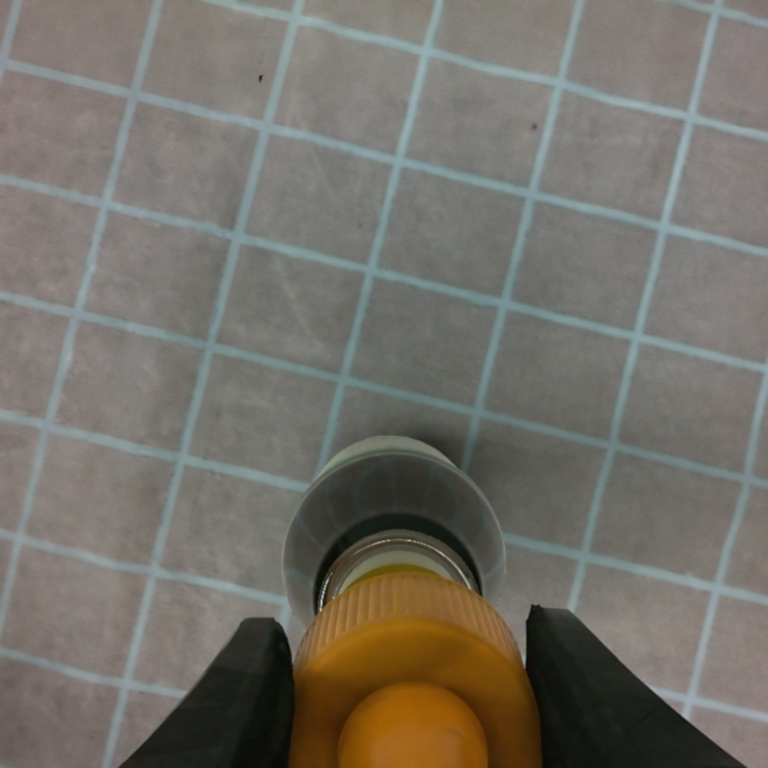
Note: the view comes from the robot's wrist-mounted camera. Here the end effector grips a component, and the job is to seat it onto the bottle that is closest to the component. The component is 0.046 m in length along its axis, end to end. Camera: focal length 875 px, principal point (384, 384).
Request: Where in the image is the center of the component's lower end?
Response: (408, 686)

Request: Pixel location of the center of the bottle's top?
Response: (400, 637)

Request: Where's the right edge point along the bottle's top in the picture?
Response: (475, 630)

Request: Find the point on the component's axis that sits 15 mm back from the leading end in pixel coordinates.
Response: (412, 736)

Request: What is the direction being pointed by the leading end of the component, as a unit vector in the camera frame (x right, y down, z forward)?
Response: [-0.01, -0.04, 1.00]

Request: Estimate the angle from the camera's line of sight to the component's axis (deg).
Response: 22

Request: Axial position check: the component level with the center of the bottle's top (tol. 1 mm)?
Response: No

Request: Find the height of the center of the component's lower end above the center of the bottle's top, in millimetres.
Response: 33

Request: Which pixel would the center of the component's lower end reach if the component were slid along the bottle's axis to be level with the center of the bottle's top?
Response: (401, 622)

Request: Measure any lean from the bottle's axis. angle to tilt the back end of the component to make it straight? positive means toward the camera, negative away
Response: +3°

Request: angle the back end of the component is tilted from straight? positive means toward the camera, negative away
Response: -3°

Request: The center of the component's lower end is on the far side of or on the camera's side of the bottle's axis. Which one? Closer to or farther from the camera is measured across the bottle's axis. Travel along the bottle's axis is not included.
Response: Camera's side

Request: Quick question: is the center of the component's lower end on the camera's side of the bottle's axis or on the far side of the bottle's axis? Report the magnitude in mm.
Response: 3 mm to the camera's side
